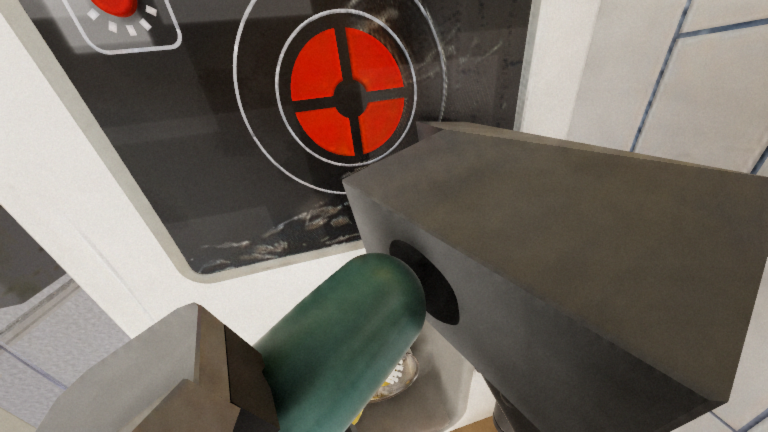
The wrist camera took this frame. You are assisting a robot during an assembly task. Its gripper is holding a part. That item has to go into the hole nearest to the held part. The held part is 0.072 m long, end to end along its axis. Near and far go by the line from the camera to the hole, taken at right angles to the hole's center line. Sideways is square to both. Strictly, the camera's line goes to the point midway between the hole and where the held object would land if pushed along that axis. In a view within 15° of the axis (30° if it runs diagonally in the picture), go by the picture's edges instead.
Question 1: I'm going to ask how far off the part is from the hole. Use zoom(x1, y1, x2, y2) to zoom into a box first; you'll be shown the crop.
zoom(240, 62, 610, 432)
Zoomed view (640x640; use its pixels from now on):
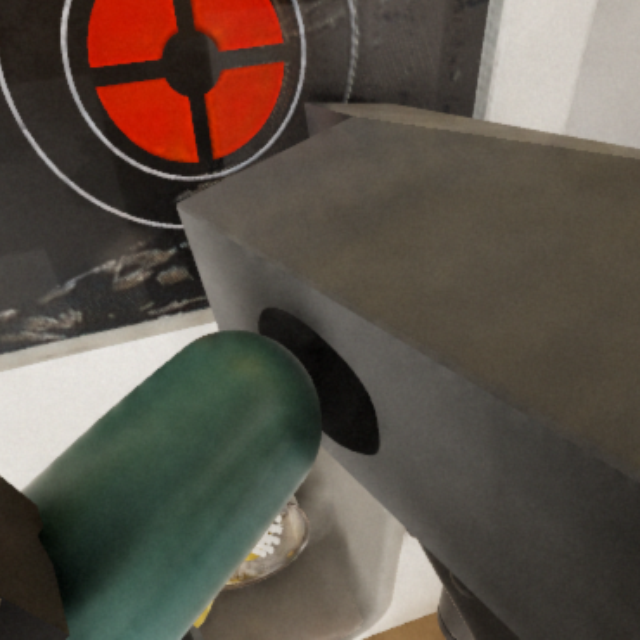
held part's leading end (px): x=290, y=358
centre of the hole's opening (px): x=313, y=382
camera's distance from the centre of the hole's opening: 6.4 cm
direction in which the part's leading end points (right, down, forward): [0.69, -0.59, 0.41]
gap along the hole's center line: 1.1 mm
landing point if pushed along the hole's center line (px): x=296, y=354
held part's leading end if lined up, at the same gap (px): x=307, y=387
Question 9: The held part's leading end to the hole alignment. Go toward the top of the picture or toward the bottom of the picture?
down
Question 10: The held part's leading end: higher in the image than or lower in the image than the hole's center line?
higher
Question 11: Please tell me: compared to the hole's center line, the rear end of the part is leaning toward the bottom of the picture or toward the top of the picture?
down
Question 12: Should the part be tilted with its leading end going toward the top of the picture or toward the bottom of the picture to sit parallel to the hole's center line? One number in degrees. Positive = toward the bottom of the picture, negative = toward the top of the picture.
+8
